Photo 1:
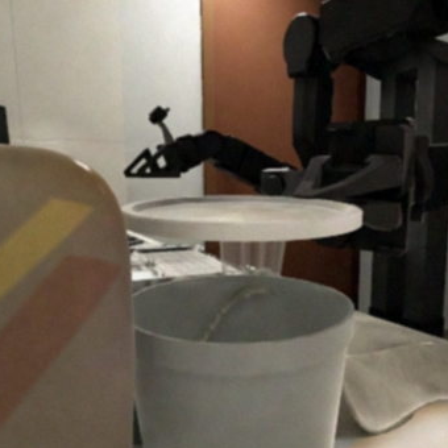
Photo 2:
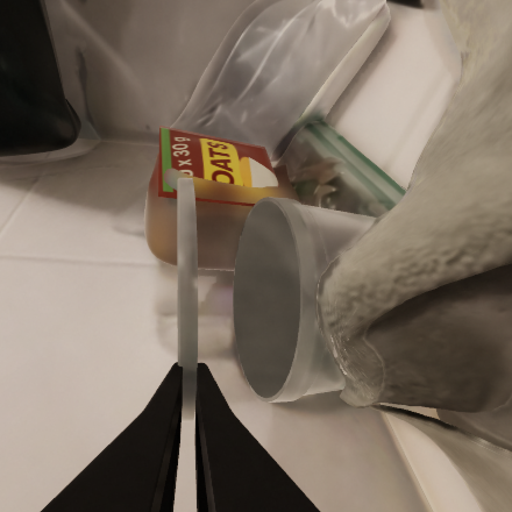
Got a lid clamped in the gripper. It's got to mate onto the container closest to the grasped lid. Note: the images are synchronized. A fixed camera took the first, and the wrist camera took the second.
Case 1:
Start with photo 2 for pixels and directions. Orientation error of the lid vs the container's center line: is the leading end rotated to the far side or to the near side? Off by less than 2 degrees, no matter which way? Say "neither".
near side
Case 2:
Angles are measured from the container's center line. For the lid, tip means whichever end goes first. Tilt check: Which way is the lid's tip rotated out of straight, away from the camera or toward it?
The tip is rotated 3° toward the camera.
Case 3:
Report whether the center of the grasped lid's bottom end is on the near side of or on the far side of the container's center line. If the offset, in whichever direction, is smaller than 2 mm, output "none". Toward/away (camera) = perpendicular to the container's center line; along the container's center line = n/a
near side
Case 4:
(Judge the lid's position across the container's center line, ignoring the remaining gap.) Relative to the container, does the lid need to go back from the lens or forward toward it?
Back from the lens, 10.6 mm.
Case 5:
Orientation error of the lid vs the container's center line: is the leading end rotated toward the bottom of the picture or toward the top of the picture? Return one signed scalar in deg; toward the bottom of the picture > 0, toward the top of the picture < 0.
-1
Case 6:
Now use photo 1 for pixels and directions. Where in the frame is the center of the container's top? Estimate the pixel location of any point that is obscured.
(236, 299)
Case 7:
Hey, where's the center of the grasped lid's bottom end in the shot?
(240, 218)
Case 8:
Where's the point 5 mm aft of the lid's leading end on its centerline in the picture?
(240, 208)
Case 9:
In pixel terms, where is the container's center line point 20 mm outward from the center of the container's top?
(236, 260)
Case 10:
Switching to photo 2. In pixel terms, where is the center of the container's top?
(256, 297)
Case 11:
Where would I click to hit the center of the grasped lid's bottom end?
(190, 296)
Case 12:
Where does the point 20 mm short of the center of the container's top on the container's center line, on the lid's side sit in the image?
(222, 296)
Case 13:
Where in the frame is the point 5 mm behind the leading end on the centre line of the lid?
(180, 296)
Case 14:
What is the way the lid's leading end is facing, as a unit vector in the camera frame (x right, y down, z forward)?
[1.00, 0.00, 0.09]
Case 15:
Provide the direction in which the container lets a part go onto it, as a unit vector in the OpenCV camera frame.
[0.99, 0.03, 0.14]
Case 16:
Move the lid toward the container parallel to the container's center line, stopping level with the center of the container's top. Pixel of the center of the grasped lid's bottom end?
(262, 297)
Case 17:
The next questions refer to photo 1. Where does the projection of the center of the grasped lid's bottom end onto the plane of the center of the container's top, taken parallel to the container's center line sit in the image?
(241, 294)
